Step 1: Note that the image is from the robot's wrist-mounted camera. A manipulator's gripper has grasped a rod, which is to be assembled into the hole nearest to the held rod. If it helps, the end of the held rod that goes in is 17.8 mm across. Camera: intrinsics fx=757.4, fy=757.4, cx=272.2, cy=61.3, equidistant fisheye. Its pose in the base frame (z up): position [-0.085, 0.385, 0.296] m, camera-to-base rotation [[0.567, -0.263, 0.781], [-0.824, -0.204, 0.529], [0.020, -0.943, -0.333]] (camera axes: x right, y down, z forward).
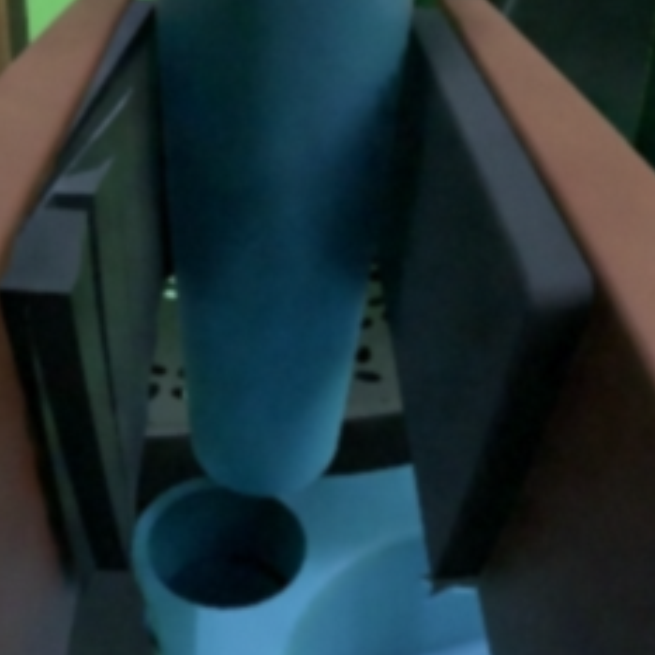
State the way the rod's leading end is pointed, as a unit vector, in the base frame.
[0.11, 0.09, -0.99]
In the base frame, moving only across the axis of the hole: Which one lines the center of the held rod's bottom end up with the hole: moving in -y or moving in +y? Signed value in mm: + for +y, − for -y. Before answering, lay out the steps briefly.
Move right ≈ -4.6 mm, along [0.59, -0.81, 0.00]
Move away from the camera ≈ -8.4 mm, along [0.81, 0.59, 0.00]
y: -4.6 × -0.81 + -8.4 × 0.59 = -1.2 mm
So: -1.2
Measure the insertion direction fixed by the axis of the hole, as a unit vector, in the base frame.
[0.00, 0.00, -1.00]
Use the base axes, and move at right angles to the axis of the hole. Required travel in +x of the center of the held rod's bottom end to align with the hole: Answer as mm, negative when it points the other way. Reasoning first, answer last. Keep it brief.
Move right ≈ -4.6 mm, along [0.59, -0.81, 0.00]
Move away from the camera ≈ -8.4 mm, along [0.81, 0.59, 0.00]
x: -4.6 × 0.59 + -8.4 × 0.81 = -9.5 mm
So: -9.5
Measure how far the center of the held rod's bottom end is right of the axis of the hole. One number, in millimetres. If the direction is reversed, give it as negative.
4.6
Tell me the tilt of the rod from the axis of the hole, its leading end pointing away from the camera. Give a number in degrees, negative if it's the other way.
8
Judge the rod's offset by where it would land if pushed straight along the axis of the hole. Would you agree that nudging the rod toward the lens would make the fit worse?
No
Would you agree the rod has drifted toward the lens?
No
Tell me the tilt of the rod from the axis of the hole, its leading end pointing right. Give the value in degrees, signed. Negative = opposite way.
-1
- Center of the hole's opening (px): x=225, y=542
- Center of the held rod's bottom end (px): x=263, y=440
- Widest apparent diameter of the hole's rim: 159 px
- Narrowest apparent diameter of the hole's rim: 123 px
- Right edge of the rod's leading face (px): x=336, y=438
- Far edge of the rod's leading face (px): x=262, y=384
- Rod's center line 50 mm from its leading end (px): x=280, y=80
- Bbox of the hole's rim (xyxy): [146, 484, 305, 607]
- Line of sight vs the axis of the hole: 34°
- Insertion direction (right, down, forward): [-0.02, 0.94, 0.33]
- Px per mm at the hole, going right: 8.2
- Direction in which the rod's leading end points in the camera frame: [-0.03, 0.88, 0.46]
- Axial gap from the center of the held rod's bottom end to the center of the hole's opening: 10.6 mm
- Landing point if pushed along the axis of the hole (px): x=262, y=491
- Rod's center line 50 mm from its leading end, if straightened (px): x=271, y=45
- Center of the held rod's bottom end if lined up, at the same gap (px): x=224, y=492
